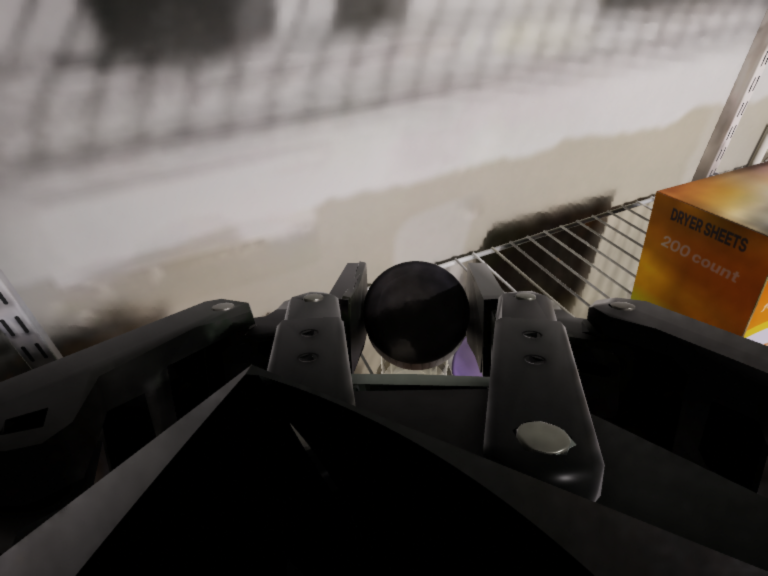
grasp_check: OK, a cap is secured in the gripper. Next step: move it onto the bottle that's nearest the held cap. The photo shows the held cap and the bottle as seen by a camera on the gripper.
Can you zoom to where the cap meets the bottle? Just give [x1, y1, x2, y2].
[270, 200, 580, 510]
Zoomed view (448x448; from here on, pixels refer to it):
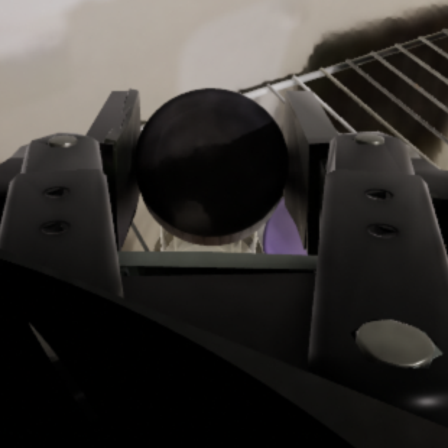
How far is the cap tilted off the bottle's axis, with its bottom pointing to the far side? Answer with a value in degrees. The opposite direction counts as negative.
+31
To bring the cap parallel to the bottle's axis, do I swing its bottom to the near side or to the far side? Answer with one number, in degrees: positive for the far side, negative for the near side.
-31
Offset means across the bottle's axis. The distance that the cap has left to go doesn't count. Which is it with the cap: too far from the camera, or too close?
Too close to the camera, 13.3 mm.
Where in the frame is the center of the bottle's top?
[208, 224]
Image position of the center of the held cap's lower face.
[210, 173]
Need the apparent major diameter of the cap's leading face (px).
146 px
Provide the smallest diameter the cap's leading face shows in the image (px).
140 px
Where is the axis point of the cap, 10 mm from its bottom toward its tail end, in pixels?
[210, 160]
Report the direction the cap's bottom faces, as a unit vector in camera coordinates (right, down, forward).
[0.06, 0.32, 0.95]
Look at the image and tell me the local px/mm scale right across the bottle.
4.0
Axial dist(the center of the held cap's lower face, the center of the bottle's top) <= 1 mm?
no
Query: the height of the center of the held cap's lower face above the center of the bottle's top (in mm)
30.8 mm
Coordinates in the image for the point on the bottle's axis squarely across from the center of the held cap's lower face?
[210, 131]
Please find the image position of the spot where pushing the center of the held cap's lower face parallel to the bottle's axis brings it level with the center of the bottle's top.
[208, 266]
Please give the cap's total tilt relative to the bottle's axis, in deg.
31°
